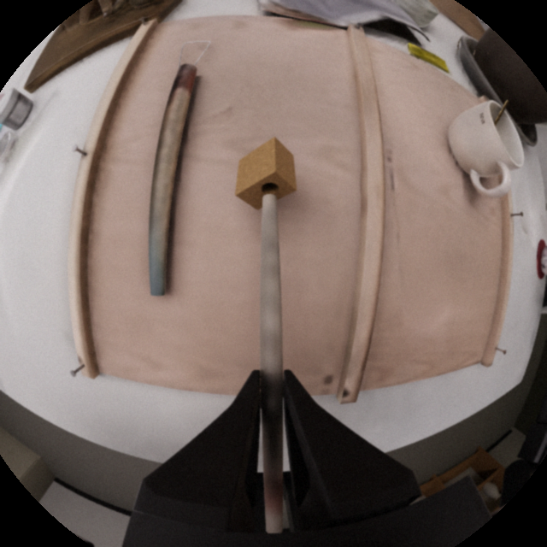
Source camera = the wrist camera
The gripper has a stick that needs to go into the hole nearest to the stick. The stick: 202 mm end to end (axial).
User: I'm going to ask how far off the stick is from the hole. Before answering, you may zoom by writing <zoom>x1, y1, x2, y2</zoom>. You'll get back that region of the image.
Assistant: <zoom>220, 170, 320, 270</zoom>
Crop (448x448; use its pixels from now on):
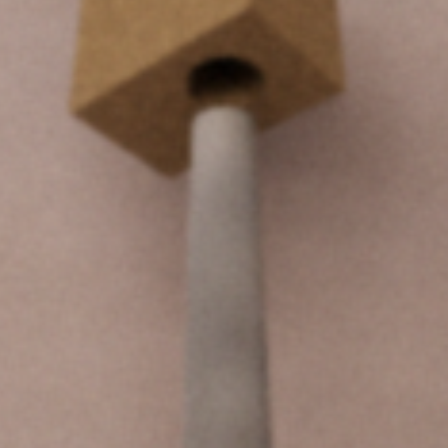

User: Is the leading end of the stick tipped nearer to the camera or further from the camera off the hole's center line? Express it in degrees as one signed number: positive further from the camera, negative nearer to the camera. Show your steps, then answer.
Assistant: Leading end at (224, 124)
30 mm back along its center line: (226, 346)
If it were straight, that would be at (225, 333)
The difference has a component of 14.5 px further from the camera
At about 4.19 px/mm, that's 14.5 / 4.19 = 3.5 mm
Its tail end leans asin(3.5 / 30) = 7° that way, so its leading end points nearer to the camera
Final answer: -7

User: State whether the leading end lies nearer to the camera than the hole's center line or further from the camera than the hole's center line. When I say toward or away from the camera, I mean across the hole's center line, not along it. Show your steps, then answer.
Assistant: Leading end at (224, 124), hole at (225, 83)
Gap along the axis ≈ 3.3 mm
Pushed straight in, it lands at (224, 104)
Its miss has a component of 21.2 px further from the camera
Scale that way ≈ 5.22 px/mm
Offset = 21.2 / 5.22 = 4.1 mm
Final answer: Further

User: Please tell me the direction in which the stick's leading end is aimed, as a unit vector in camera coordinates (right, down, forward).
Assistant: [-0.01, -0.97, 0.25]

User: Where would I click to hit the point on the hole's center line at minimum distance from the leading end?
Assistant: (225, 103)

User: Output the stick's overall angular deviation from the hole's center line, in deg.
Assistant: 7 degrees
